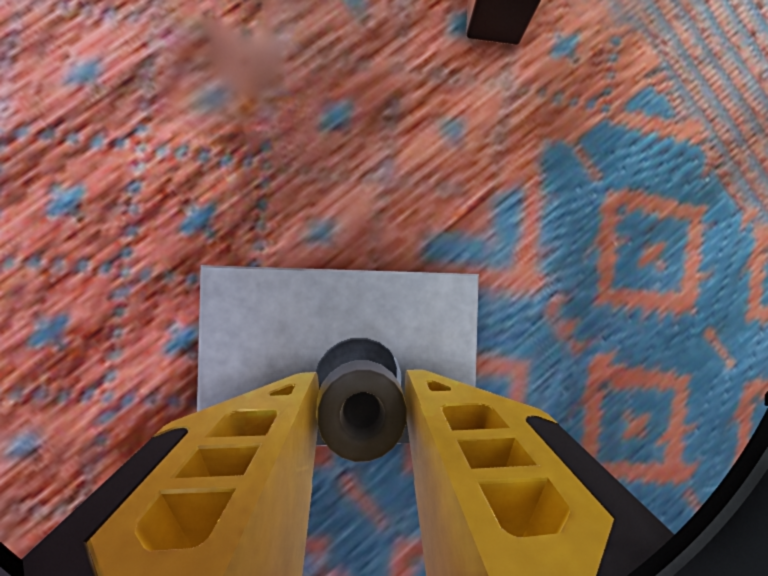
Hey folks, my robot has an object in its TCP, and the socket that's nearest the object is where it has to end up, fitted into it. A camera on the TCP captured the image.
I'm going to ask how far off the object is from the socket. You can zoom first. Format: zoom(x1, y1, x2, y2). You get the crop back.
zoom(300, 270, 520, 490)
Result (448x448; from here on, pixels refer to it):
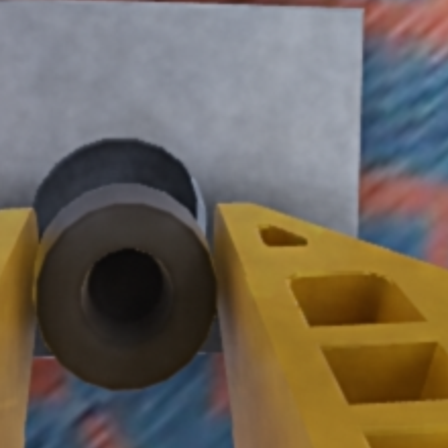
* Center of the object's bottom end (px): [123, 272]
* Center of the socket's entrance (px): [118, 226]
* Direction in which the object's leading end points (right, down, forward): [-0.11, 0.09, 0.99]
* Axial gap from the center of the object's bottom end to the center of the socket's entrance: 3.0 mm
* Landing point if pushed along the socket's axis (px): [122, 265]
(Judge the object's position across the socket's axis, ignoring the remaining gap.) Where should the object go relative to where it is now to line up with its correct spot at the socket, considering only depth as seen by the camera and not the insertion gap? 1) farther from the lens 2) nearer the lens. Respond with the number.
2
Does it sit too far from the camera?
Yes.
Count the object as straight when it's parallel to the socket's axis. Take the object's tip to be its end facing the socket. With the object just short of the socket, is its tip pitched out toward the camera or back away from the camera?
Back away from the camera
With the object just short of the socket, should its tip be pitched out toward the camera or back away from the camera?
Out toward the camera
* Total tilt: 5°
